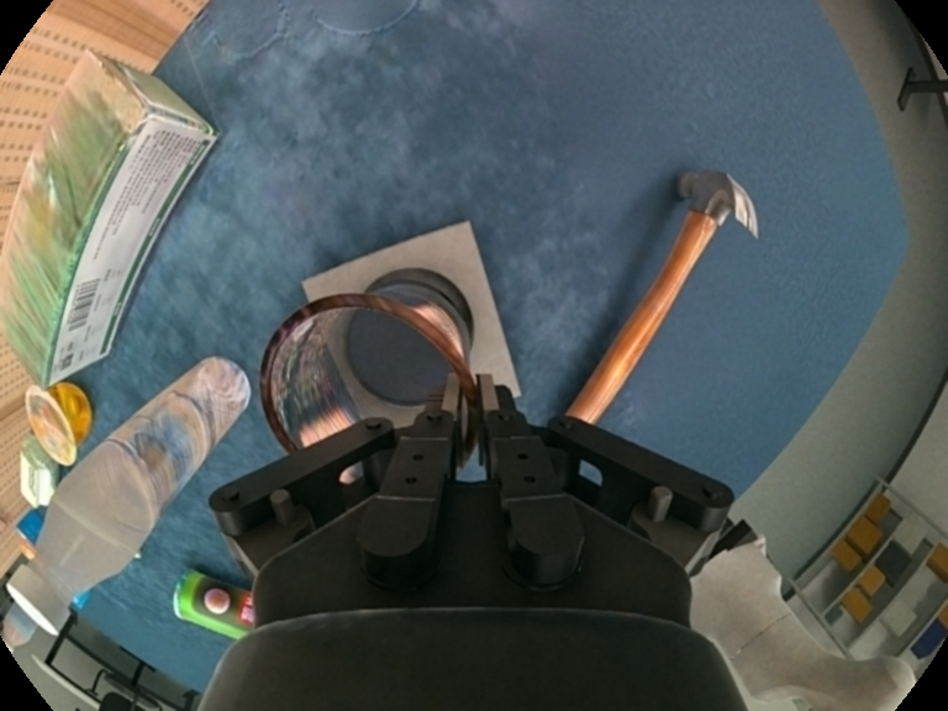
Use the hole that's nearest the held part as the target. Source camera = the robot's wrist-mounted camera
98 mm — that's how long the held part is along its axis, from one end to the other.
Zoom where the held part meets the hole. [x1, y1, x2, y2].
[280, 210, 560, 490]
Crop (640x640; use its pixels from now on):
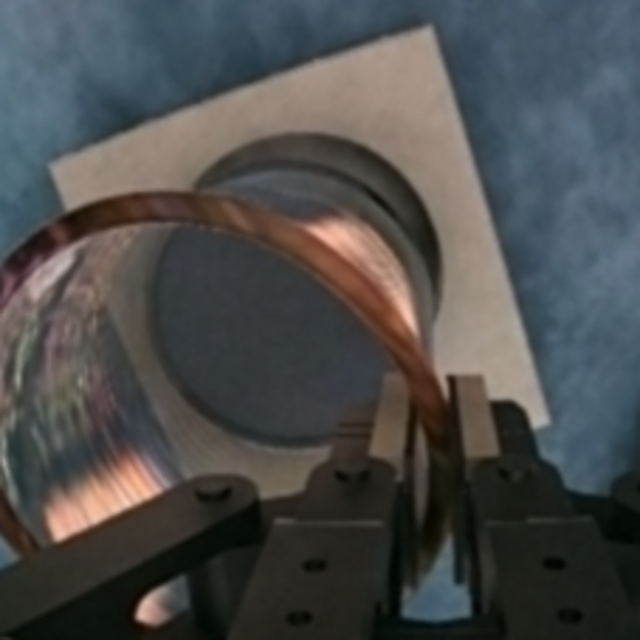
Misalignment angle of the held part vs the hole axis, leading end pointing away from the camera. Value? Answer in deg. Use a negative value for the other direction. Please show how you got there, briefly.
Leading end at (287, 309)
50 mm back along its center line: (243, 370)
If it were straight, that would be at (274, 379)
The difference has a component of 3.0 px closer to the camera
At about 4.19 px/mm, that's 3.0 / 4.19 = 0.7 mm
Its rear end leans asin(0.7 / 50) = 1° that way, so its leading end points farther from the camera
Final answer: 1
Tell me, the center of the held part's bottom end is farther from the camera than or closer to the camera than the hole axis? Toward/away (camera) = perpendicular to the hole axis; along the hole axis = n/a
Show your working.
Leading end at (287, 309), hole at (302, 277)
Gap along the axis ≈ 15.3 mm
Pushed straight in, it lands at (290, 292)
Its miss has a component of 17.4 px farther from the camera
Scale that way ≈ 3.31 px/mm
Offset = 17.4 / 3.31 = 5.3 mm
Final answer: farther
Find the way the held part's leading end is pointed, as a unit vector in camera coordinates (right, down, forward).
[0.02, -0.29, 0.96]
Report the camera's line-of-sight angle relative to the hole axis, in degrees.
16°
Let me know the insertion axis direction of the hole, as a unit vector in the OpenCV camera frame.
[-0.11, -0.33, 0.94]
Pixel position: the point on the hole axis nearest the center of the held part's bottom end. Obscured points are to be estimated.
(300, 292)
